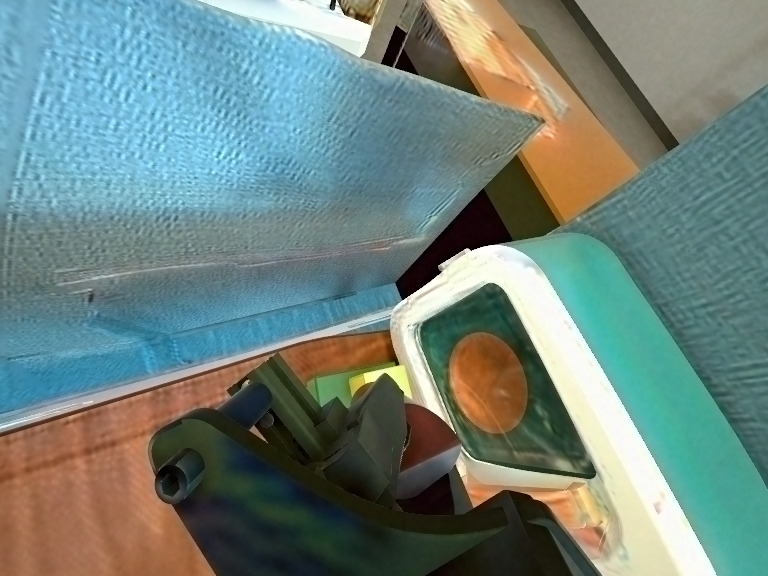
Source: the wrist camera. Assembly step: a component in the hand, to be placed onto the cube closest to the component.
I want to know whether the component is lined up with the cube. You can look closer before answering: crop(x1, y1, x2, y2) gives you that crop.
crop(240, 240, 520, 520)
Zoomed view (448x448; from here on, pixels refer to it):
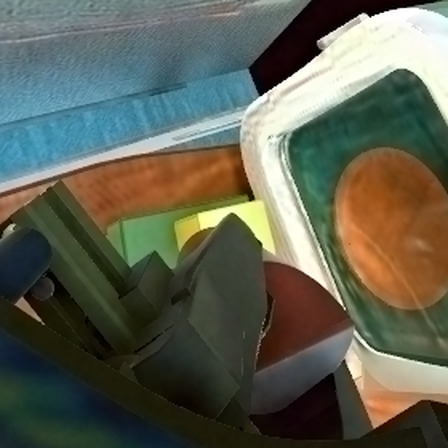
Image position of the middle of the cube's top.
(240, 245)
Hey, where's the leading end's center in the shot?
(215, 268)
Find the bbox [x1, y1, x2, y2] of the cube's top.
[196, 198, 283, 298]
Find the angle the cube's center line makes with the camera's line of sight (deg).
25
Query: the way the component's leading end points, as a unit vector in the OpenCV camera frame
[-0.20, 0.19, 0.96]
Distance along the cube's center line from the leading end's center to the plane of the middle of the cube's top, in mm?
13.2 mm
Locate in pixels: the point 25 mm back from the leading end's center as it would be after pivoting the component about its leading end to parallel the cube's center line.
(247, 265)
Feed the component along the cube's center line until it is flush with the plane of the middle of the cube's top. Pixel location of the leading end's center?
(201, 269)
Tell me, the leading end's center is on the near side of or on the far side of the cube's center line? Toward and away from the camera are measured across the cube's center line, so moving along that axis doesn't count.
Near side
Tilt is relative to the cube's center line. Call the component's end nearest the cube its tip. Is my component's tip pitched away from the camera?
Yes.
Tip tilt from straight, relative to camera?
13° away from the camera.
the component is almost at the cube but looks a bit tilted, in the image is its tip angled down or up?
its tip is angled up.
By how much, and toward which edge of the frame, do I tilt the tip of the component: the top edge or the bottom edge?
11° toward the bottom edge
